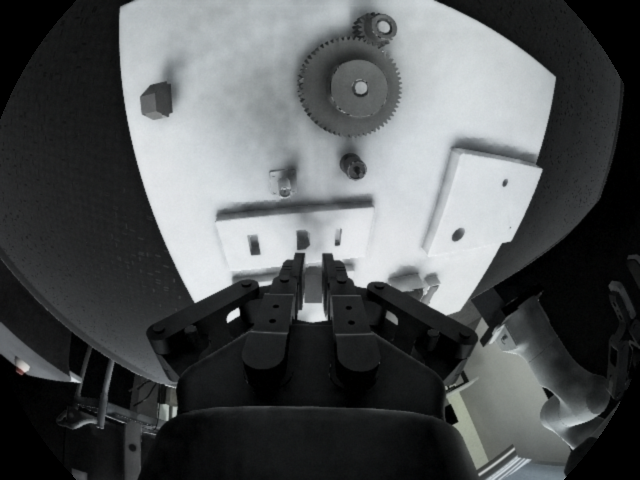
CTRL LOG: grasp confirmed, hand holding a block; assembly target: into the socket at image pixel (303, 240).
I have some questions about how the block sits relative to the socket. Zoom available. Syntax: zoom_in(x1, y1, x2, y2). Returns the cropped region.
zoom_in(240, 200, 370, 330)
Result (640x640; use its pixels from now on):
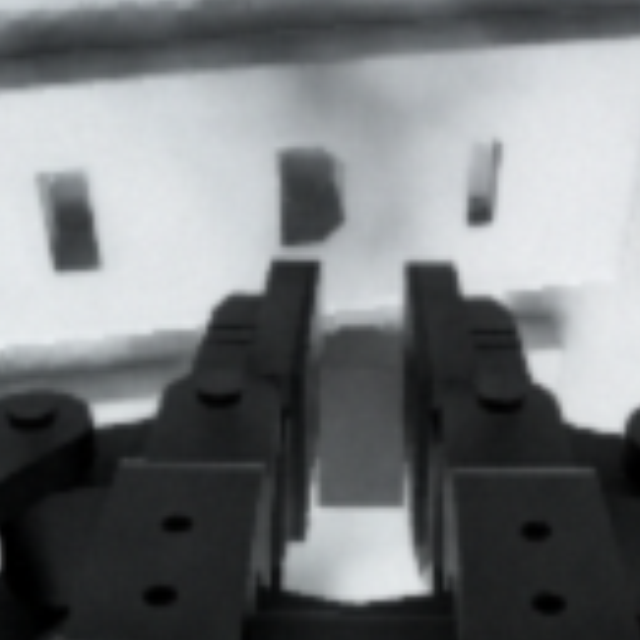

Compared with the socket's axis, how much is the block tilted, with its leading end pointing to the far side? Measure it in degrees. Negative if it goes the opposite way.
28

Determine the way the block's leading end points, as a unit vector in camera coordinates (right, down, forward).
[-0.01, -0.19, 0.98]

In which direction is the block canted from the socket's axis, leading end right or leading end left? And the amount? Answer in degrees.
5° right

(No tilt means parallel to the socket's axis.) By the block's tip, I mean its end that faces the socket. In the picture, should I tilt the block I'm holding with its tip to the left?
Yes

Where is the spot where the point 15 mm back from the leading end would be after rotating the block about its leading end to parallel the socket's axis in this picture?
[380, 447]

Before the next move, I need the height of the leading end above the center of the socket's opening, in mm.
14.6

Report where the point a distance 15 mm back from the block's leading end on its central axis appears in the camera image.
[361, 411]

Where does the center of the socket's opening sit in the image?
[312, 197]

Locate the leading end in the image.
[362, 376]

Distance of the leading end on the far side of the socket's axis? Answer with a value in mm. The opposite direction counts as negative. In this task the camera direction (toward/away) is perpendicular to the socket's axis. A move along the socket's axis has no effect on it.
25.9

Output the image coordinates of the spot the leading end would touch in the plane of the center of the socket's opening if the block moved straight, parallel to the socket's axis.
[347, 313]
